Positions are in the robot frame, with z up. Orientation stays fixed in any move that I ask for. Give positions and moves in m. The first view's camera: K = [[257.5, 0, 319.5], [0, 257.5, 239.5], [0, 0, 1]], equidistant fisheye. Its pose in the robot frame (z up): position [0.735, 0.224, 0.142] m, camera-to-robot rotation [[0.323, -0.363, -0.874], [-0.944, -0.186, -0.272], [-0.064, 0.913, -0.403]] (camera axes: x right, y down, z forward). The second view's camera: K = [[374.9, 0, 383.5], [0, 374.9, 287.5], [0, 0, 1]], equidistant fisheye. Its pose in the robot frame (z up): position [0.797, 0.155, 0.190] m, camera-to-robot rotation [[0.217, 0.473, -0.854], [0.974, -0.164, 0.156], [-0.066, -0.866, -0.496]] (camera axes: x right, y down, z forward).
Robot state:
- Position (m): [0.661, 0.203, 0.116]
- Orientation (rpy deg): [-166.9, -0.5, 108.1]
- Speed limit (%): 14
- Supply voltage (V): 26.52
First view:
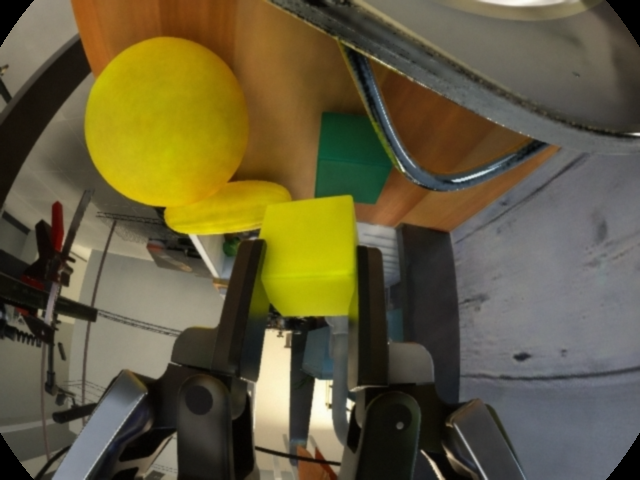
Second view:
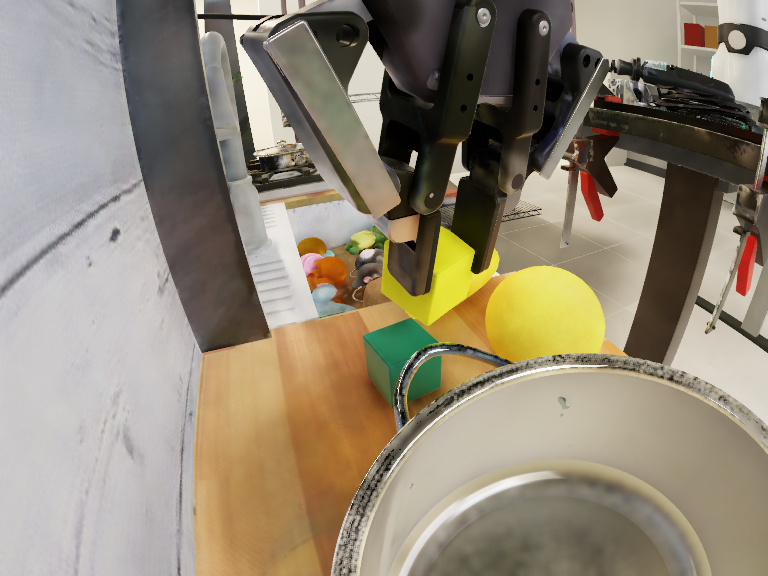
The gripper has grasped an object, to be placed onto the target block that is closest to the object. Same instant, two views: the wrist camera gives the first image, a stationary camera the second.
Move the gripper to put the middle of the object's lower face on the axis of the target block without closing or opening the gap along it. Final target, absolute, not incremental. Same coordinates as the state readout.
[0.663, 0.191, 0.116]
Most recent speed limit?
14%
